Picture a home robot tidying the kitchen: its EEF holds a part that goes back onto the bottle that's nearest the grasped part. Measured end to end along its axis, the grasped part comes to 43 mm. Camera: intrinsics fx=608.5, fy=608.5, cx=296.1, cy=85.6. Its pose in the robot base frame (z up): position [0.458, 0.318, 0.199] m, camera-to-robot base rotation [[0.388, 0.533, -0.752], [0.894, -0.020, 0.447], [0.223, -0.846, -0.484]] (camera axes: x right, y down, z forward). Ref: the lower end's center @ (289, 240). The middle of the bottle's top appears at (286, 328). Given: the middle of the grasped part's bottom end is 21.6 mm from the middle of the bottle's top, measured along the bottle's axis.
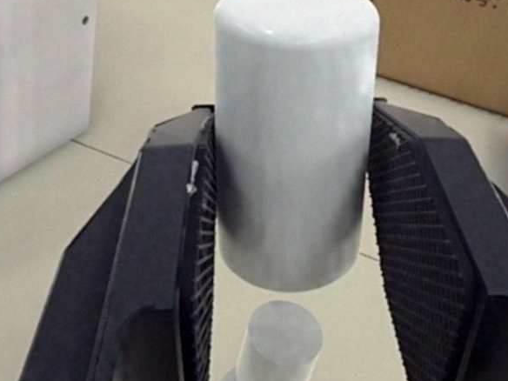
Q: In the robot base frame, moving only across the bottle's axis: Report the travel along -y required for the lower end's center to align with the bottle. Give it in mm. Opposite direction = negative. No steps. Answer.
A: -3.9

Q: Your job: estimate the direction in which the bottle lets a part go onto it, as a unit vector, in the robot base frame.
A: [0.00, 0.00, -1.00]

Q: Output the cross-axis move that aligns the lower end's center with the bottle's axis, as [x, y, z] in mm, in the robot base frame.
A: [2.0, 3.9, 0.0]

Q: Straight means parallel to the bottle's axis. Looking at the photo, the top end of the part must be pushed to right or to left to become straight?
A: right

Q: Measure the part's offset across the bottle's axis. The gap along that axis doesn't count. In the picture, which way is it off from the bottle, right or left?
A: left

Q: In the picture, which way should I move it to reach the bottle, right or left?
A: right

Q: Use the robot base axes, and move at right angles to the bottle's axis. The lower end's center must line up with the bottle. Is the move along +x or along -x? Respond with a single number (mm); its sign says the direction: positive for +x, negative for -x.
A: 2.0

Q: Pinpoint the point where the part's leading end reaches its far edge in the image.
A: (303, 197)

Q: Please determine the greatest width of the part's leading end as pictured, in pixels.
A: 142 px

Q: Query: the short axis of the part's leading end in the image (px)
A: 97 px

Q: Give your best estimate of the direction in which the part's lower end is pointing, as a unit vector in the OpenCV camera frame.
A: [-0.03, 0.89, 0.46]

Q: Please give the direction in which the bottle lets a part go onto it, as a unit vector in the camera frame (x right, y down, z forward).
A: [-0.22, 0.85, 0.48]

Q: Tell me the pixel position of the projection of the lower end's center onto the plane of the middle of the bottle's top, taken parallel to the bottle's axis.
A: (263, 323)

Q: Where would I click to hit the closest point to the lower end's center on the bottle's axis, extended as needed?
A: (314, 245)

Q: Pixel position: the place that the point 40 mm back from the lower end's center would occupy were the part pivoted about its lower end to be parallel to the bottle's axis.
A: (351, 30)
